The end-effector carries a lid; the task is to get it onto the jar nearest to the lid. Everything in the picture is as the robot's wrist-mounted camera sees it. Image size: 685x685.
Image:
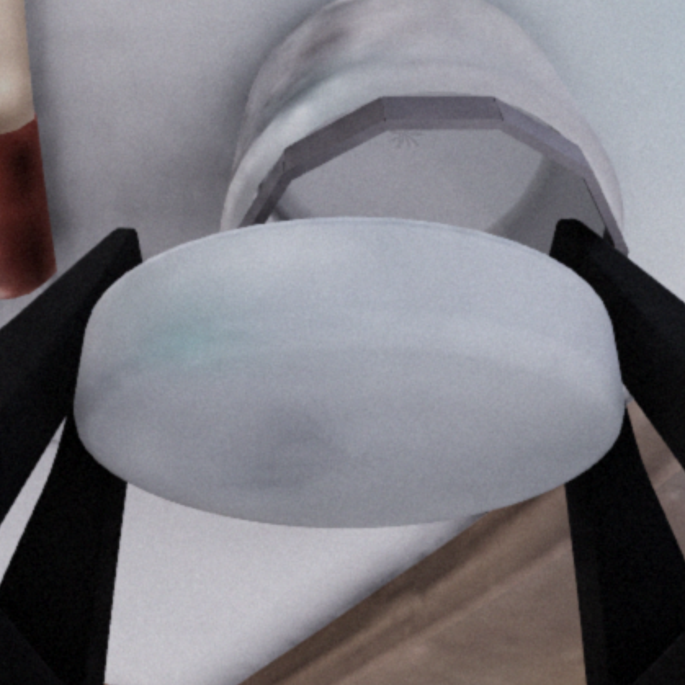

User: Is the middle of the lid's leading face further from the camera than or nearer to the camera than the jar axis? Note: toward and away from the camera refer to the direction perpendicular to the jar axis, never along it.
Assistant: nearer
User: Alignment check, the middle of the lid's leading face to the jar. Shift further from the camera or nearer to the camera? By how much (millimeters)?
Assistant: 3 mm further
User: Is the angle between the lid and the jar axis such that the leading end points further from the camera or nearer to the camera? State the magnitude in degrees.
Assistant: 22 deg nearer
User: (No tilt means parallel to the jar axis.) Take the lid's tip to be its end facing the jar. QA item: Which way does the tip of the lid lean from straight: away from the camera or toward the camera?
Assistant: The tip leans 22° toward the camera.
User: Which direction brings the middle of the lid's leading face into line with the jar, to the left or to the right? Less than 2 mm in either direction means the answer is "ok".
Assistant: right
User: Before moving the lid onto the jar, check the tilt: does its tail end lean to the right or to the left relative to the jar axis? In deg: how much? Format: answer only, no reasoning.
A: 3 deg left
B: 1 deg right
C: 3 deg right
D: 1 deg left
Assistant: A
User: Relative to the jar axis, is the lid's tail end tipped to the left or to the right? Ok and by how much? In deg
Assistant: 3 deg left
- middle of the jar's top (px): (432, 299)
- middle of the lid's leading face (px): (349, 373)
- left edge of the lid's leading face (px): (100, 379)
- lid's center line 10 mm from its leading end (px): (349, 454)
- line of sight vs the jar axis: 38 deg
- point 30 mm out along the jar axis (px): (459, 468)
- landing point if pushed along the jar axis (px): (346, 288)
